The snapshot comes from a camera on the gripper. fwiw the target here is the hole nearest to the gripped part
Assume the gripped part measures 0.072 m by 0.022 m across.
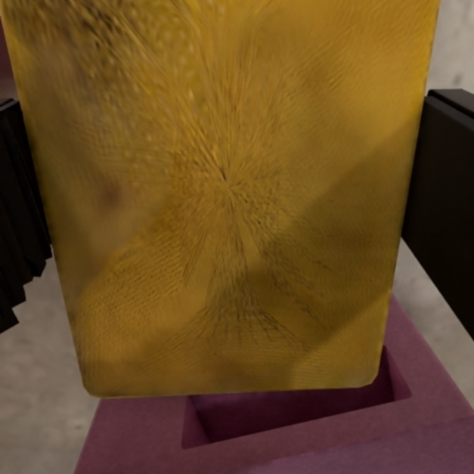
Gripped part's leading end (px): (232, 364)
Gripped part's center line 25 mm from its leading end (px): (230, 284)
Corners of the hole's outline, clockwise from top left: (187, 392), (385, 344), (414, 397), (180, 450)
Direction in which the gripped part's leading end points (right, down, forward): [0.01, 0.92, 0.40]
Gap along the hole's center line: 0.0299 m
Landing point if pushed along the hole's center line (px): (259, 436)
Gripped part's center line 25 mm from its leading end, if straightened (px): (203, 289)
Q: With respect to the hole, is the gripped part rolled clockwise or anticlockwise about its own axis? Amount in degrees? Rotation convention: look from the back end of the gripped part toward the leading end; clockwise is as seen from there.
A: 1 deg anticlockwise
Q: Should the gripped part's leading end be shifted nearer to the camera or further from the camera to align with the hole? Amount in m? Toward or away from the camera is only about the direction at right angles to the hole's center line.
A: 0.0107 m further
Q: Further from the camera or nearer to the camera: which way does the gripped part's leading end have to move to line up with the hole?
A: Further
